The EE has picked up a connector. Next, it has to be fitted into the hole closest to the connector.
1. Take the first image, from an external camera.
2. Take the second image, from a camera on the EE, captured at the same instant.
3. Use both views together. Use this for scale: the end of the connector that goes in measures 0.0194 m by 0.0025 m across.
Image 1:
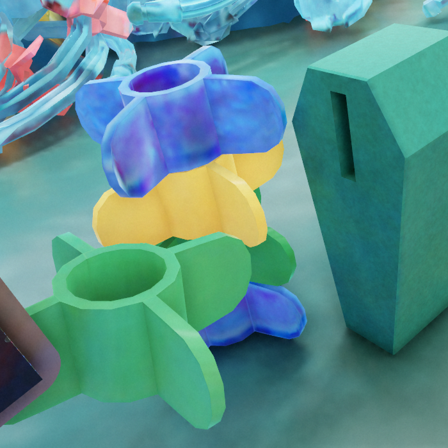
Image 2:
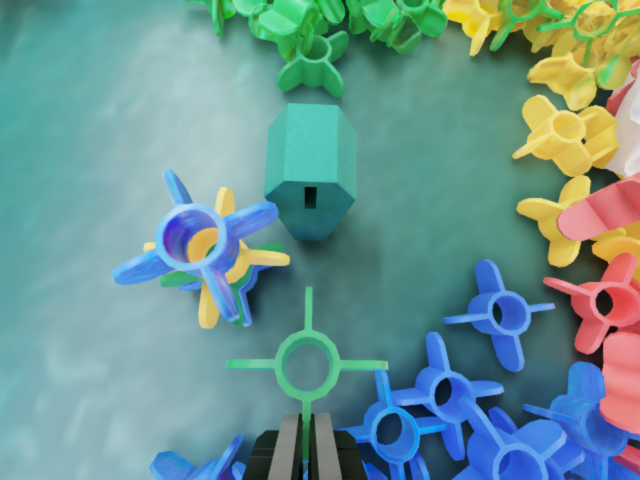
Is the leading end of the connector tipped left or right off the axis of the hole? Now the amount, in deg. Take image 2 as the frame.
0.5 deg left

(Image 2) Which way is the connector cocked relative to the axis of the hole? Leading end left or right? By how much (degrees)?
0.5 deg left

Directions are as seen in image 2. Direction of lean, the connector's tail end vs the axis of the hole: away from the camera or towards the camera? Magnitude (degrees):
10.4 deg towards

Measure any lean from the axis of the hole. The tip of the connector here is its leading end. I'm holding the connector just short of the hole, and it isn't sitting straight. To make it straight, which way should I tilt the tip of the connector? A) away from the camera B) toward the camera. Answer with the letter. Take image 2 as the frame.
B

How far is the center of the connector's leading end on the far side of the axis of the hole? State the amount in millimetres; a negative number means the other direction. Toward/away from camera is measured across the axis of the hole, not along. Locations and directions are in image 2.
14.1

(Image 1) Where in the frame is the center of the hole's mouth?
[343, 138]

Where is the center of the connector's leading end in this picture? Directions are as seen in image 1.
[247, 262]

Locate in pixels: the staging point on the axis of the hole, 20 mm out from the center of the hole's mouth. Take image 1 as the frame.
[276, 177]

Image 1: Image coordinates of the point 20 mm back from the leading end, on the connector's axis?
[164, 300]

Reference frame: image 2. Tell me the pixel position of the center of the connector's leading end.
[309, 288]

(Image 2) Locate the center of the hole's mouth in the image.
[310, 198]

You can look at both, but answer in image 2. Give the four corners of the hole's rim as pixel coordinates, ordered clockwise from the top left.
[303, 186], [317, 187], [315, 208], [304, 208]

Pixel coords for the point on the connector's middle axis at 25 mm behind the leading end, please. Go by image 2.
[307, 355]

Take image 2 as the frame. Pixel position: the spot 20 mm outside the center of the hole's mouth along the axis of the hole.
[308, 250]

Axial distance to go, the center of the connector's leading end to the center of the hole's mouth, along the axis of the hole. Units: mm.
32.0 mm

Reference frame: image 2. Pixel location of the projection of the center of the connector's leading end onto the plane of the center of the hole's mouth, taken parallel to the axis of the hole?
[311, 211]

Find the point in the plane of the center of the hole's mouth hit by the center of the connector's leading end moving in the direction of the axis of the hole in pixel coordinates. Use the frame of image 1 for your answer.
[352, 192]

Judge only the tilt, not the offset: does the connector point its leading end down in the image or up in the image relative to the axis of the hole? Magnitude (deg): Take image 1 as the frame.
7.8 deg down

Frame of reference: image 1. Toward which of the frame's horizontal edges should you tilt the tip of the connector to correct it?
Toward the top edge

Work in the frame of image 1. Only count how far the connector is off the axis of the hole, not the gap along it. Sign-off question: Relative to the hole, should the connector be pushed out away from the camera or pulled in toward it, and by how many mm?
In toward the camera, 8.2 mm

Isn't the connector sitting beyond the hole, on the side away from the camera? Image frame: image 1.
Yes
